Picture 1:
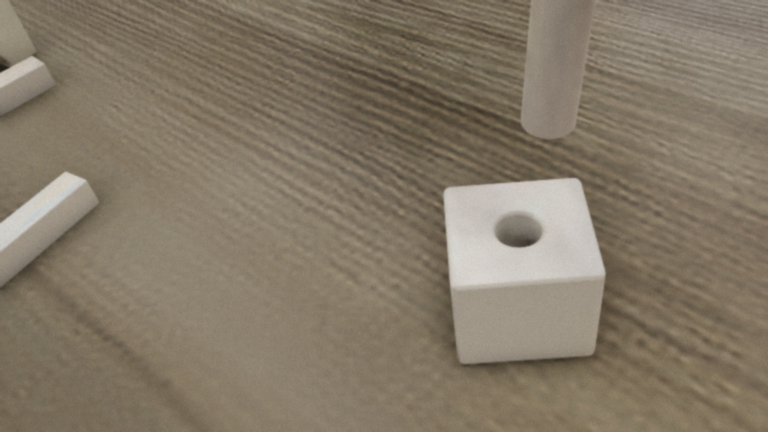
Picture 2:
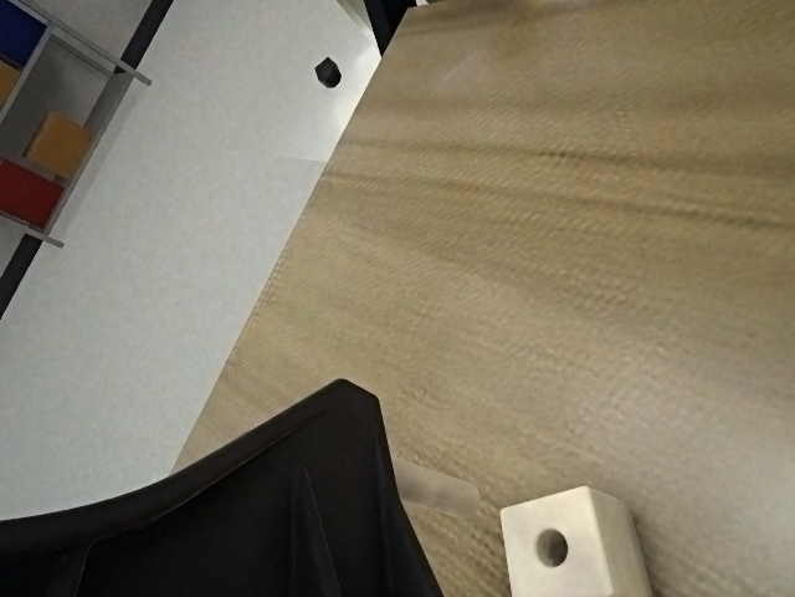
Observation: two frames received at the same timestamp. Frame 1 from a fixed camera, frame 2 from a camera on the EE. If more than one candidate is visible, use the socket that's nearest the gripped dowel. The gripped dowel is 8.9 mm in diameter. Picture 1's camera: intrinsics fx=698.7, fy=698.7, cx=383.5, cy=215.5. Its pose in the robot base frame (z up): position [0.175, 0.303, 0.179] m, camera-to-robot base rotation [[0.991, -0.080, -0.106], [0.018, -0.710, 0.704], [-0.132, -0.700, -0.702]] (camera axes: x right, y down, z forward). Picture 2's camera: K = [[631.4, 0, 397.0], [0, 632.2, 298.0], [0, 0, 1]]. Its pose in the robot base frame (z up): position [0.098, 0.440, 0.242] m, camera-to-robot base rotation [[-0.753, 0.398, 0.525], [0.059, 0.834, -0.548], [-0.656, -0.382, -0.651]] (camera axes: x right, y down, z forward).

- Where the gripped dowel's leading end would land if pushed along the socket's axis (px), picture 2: (533, 520)
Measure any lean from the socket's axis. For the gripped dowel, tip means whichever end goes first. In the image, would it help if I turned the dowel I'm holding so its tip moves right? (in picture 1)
Yes
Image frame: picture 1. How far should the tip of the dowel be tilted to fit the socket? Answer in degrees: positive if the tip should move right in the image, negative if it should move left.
+4°
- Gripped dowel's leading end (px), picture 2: (467, 500)
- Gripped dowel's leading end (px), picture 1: (547, 122)
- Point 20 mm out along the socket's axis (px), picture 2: (511, 538)
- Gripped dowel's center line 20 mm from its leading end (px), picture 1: (561, 15)
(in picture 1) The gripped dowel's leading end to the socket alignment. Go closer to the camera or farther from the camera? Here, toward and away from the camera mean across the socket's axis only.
Farther
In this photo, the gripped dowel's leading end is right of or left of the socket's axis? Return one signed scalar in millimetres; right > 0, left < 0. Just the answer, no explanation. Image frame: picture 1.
4.9
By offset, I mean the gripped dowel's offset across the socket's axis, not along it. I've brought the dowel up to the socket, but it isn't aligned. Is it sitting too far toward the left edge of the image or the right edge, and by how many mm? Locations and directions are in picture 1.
The right edge, 4.9 mm
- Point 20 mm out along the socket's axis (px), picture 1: (518, 153)
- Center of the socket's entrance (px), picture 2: (550, 547)
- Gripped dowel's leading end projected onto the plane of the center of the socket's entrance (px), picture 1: (542, 255)
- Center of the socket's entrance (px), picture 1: (518, 227)
